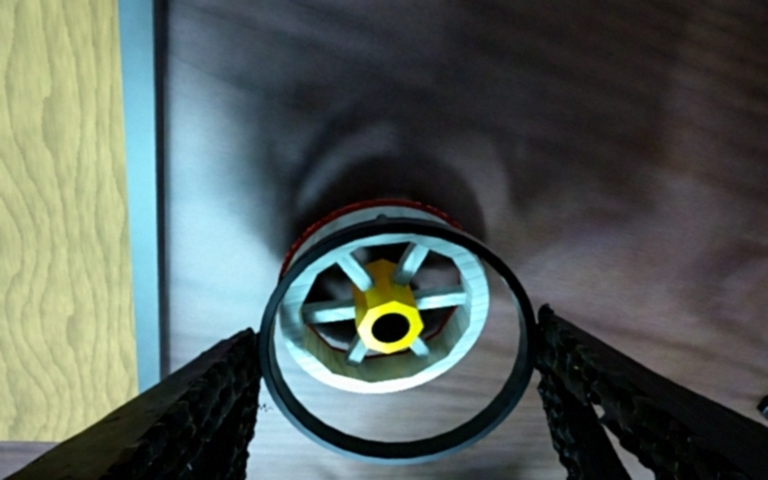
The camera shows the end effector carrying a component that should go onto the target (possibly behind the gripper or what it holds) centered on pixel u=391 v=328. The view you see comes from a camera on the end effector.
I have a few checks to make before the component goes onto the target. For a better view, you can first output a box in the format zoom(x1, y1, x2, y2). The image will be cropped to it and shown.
zoom(110, 50, 540, 480)
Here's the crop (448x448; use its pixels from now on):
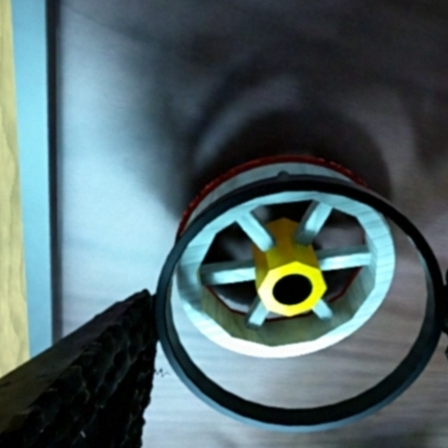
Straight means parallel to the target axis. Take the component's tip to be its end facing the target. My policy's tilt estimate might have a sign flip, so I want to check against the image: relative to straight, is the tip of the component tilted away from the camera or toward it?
The tip is tilted away from the camera.
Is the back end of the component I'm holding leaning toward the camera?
Yes.
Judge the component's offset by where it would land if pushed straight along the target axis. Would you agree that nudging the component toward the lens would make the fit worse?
Yes
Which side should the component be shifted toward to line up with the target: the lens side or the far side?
the far side
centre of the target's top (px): [292, 290]
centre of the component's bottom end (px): [299, 307]
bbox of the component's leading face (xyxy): [161, 174, 436, 414]
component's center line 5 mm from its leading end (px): [300, 318]
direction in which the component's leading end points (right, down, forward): [-0.02, -0.30, 0.95]
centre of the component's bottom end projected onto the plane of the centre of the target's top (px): [293, 284]
